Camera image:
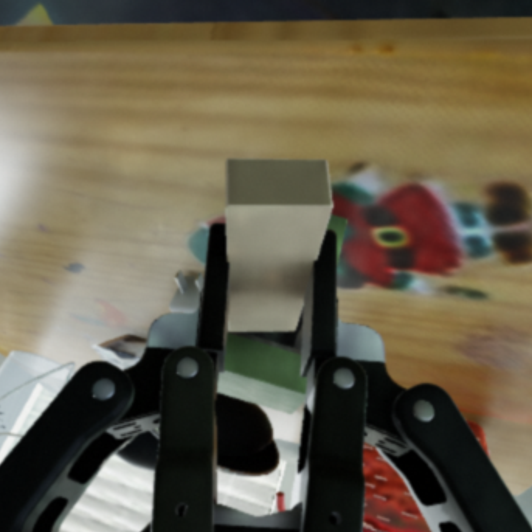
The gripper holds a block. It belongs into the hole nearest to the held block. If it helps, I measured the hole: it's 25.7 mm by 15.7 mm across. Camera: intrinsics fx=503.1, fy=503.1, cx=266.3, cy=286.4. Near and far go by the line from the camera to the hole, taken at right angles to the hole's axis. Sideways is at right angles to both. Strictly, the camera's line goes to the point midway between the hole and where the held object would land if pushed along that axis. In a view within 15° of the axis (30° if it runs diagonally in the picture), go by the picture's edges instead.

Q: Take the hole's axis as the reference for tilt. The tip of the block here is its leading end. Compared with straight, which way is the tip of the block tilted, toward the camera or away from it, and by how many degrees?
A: Away from the camera, 2°
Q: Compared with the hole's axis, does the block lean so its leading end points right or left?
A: right
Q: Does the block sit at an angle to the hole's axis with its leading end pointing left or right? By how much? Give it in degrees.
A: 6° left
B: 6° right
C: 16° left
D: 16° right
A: B
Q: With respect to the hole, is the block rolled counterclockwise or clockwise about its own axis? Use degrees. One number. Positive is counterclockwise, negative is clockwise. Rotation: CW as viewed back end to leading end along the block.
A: +17
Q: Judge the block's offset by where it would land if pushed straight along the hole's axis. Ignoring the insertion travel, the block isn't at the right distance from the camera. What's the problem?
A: It's too close to the camera.
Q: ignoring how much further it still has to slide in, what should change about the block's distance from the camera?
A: make it farther
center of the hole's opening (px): [273, 321]
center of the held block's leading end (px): [261, 314]
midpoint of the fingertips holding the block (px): [271, 242]
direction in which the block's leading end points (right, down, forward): [-0.06, 0.45, 0.89]
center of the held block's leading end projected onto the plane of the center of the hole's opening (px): [257, 324]
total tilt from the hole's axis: 6°
